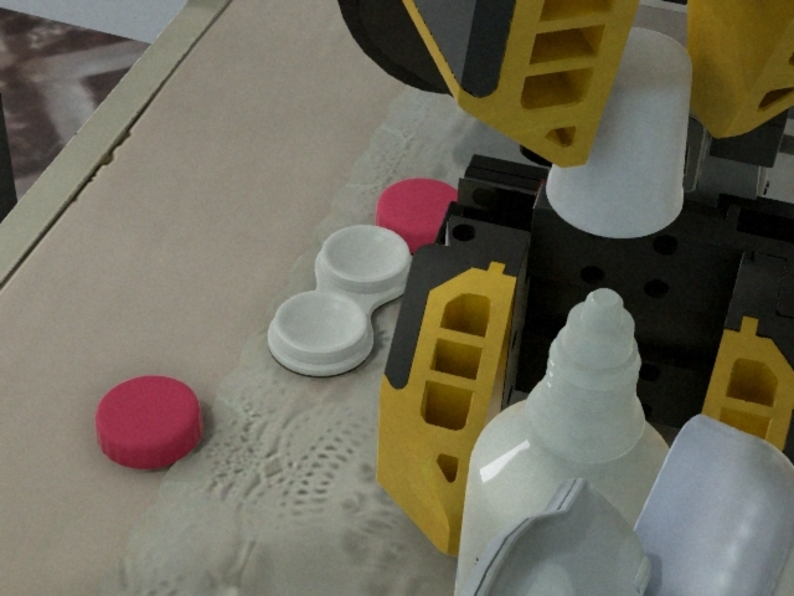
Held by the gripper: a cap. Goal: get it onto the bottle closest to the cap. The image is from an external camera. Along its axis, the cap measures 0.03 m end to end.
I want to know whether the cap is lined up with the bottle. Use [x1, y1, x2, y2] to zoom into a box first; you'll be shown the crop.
[414, 70, 794, 450]
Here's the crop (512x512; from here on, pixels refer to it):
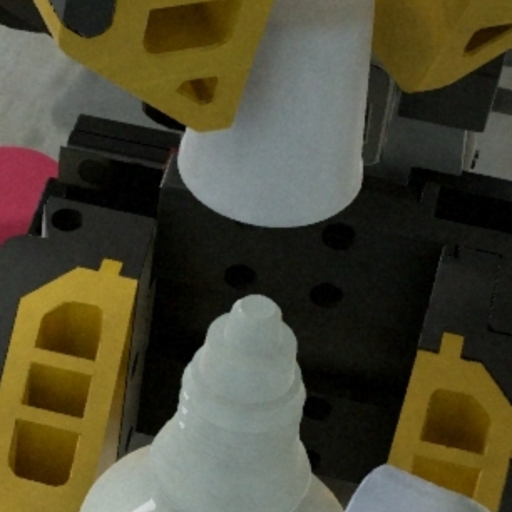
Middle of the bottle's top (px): (257,306)
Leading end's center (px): (269,170)
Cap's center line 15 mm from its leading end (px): (282,79)
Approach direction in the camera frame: [-0.03, 0.74, 0.67]
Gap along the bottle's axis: 22.1 mm
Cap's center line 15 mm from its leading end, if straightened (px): (283,79)
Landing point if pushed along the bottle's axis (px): (250,292)
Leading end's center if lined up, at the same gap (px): (276,183)
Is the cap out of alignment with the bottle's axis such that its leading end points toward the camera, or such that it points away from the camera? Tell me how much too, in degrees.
0 deg
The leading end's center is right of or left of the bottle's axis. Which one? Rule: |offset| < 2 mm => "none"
none
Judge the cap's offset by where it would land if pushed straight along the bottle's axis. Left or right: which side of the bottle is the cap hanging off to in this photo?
left
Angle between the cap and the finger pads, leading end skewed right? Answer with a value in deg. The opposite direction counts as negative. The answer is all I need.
0
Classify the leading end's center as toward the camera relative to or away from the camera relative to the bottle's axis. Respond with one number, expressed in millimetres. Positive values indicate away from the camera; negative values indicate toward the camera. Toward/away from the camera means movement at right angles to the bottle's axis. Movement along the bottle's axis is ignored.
+2.6
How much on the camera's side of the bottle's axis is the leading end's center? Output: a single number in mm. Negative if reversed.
-2.6
